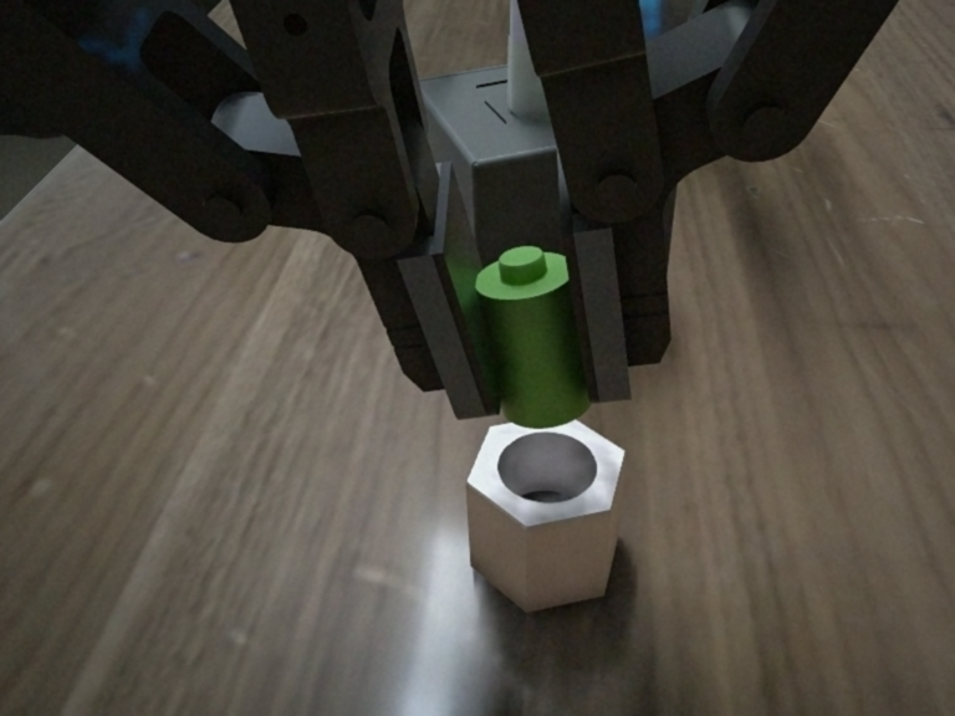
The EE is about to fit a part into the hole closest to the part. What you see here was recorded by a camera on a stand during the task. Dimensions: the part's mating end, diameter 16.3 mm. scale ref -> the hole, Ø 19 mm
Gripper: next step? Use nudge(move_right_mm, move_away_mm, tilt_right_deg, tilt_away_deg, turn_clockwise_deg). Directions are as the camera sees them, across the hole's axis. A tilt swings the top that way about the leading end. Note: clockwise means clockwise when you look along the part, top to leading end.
nudge(0.1, 5.2, 10, -7, 0)
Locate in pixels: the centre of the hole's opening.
(547, 466)
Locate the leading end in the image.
(547, 401)
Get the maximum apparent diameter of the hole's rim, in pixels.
100 px
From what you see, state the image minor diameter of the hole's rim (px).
71 px
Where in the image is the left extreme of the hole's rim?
(497, 464)
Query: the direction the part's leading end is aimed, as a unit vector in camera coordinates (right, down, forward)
[0.19, 0.84, 0.50]
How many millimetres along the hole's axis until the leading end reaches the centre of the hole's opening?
20.9 mm
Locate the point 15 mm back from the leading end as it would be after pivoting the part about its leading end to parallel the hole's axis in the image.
(548, 332)
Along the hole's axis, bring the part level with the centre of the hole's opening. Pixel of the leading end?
(545, 486)
